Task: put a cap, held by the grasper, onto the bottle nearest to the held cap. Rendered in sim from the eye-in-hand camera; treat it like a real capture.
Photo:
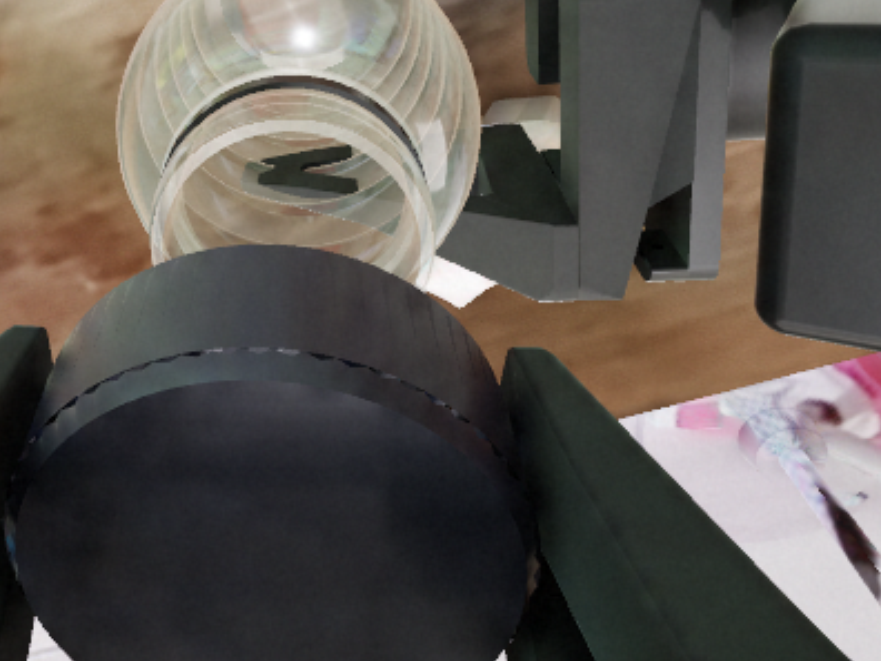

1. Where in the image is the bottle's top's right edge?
(435, 260)

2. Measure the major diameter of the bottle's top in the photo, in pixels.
284 px

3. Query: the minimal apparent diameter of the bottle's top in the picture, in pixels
254 px

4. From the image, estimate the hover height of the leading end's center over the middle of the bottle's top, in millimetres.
42.8 mm

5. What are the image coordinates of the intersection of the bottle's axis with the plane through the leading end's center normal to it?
(283, 476)

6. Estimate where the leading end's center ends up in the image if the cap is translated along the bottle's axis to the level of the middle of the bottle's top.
(281, 226)

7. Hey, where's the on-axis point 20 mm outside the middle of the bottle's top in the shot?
(287, 335)

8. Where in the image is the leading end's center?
(270, 438)

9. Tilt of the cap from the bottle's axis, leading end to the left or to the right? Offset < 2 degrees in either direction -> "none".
none

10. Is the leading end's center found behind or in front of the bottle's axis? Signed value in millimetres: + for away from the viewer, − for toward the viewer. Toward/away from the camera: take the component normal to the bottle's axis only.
-3.7

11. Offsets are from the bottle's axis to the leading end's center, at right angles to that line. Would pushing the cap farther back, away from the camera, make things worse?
No

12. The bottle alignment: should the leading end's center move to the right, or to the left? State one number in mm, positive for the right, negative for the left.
1.2

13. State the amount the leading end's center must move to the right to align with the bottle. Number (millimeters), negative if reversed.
1.2

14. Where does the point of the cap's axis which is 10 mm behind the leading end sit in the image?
(265, 535)

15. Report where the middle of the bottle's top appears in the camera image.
(290, 253)

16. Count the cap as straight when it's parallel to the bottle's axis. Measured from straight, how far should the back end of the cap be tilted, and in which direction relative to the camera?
6°, toward the camera

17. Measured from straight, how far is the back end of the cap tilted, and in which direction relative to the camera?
6°, away from the camera
